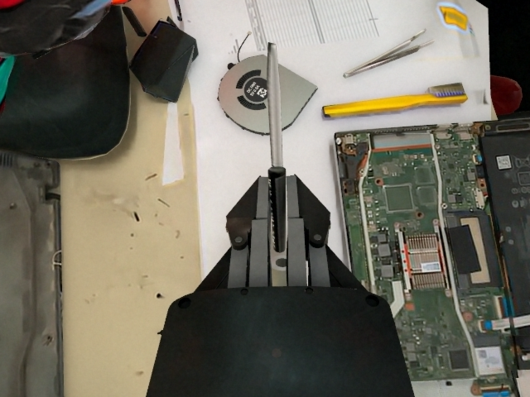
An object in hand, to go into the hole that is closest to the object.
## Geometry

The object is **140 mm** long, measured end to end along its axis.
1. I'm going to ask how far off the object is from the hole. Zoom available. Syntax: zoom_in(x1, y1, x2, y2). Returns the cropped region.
zoom_in(230, 190, 330, 290)
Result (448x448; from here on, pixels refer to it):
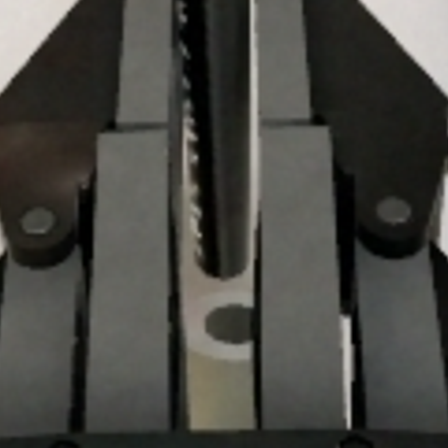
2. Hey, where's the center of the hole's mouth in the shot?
[234, 324]
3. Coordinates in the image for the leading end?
[221, 254]
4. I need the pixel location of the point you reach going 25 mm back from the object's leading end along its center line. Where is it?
[217, 149]
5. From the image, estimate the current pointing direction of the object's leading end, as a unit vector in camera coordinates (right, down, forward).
[0.06, 0.75, 0.66]
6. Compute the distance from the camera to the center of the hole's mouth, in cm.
24.2 cm
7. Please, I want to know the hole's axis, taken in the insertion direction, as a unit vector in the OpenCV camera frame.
[0.05, 0.92, 0.39]
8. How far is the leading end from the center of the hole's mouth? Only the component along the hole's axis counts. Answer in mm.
14.1 mm
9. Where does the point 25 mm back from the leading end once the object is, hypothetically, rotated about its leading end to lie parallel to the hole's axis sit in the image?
[216, 119]
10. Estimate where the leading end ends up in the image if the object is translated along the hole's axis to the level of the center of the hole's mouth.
[224, 325]
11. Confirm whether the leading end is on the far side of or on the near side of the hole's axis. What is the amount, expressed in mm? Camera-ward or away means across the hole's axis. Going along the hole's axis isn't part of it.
Near side, 0.4 mm
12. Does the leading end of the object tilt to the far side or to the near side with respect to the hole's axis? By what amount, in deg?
Far side, 18°
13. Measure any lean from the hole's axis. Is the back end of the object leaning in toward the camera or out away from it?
toward
